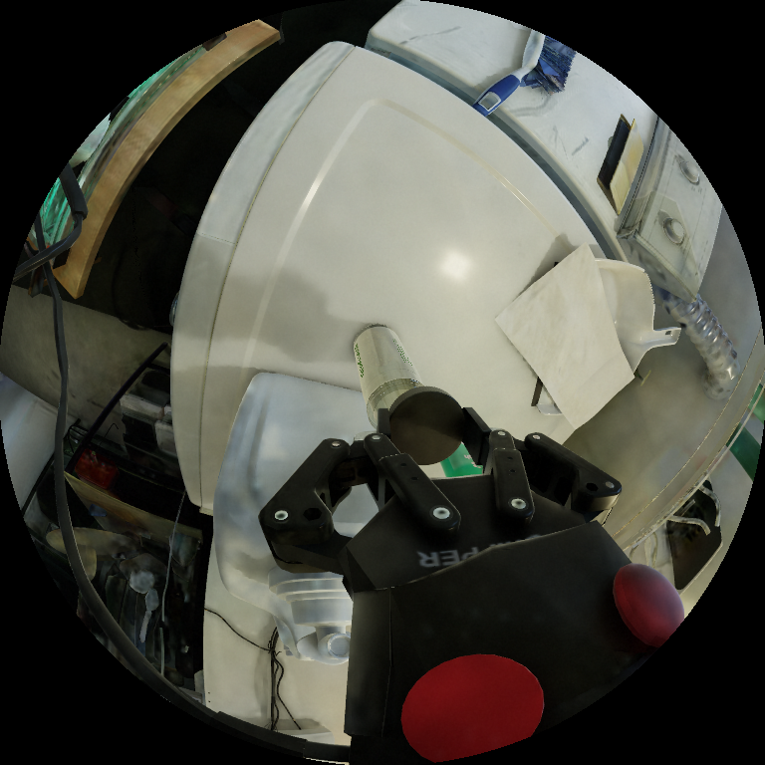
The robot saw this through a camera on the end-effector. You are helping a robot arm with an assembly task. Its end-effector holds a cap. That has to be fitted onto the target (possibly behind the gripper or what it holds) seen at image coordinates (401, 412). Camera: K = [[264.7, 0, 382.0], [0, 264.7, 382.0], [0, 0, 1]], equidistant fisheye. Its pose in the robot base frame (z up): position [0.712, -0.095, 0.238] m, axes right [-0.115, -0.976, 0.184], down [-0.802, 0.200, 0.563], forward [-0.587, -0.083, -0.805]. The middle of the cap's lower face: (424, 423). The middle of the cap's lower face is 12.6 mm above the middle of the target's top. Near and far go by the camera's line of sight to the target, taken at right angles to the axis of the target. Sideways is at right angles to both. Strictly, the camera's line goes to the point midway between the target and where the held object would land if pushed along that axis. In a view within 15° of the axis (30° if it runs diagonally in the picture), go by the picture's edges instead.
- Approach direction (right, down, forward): [-0.18, -0.56, 0.81]
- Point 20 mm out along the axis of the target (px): (408, 433)
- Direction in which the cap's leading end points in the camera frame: [-0.04, -0.22, 0.97]
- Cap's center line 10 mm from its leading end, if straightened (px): (428, 433)
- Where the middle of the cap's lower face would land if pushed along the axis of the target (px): (418, 411)
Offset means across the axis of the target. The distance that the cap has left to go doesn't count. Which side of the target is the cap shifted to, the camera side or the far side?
The far side, 4.8 mm.
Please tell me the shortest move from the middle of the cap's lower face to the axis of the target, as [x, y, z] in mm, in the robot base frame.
[2.1, 12.4, 0.0]
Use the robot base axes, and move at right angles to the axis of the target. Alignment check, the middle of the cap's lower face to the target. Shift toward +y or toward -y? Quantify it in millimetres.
+y, 12.4 mm
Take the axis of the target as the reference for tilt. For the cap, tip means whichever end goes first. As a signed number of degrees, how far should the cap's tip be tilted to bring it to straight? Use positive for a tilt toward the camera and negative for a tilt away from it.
+23°
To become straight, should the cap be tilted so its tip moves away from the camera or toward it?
It should be tilted so its tip moves toward the camera.
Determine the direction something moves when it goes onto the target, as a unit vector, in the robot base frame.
[0.00, 0.00, -1.00]
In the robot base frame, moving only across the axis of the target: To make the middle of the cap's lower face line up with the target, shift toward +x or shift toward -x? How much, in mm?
+x, 2.1 mm
